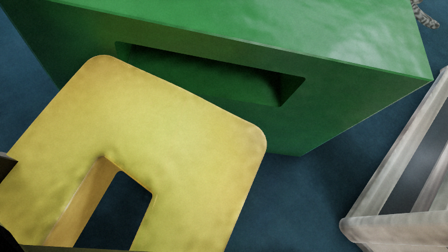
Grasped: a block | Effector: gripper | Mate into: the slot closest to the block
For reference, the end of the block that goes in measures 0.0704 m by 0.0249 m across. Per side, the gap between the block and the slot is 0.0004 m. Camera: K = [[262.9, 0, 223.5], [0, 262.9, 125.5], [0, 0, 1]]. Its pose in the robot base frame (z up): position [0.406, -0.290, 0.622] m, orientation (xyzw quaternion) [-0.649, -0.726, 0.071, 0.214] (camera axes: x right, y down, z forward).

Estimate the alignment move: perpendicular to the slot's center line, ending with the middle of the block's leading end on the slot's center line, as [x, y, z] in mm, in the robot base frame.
[0.0, 9.7, 2.6]
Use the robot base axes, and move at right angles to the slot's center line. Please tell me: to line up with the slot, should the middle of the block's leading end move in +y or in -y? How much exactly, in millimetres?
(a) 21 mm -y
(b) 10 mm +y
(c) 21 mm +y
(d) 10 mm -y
b
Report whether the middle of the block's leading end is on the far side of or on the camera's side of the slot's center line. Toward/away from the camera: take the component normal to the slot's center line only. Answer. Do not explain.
Far side
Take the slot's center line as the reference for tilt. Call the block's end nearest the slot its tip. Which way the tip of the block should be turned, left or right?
It should be turned to the left.
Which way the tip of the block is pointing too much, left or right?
It points too much to the right.
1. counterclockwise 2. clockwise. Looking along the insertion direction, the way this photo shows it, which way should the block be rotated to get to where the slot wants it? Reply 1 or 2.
2
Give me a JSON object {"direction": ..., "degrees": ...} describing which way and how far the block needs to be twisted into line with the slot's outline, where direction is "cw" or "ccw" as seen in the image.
{"direction": "cw", "degrees": 5.3}
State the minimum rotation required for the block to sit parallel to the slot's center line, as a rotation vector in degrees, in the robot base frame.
[0, -4, 20]
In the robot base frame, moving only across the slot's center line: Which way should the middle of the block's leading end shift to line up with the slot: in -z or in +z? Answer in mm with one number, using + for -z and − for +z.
-3
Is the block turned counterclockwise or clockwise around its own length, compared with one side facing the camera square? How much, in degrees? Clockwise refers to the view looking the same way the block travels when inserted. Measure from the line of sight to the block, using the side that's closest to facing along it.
13.9° counterclockwise
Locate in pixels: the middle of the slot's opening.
(210, 79)
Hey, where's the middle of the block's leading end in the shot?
(182, 102)
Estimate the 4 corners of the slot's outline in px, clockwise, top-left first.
(113, 40), (307, 78), (279, 107), (123, 80)
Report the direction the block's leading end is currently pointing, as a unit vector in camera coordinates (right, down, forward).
[0.41, -0.83, 0.37]
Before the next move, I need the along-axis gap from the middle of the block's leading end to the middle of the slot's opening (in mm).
11
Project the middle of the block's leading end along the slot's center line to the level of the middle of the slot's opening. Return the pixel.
(186, 78)
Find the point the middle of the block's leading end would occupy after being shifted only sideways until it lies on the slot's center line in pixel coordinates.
(208, 103)
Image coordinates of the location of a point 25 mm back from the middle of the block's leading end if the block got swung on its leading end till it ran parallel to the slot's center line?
(173, 164)
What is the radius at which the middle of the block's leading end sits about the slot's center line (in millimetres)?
10
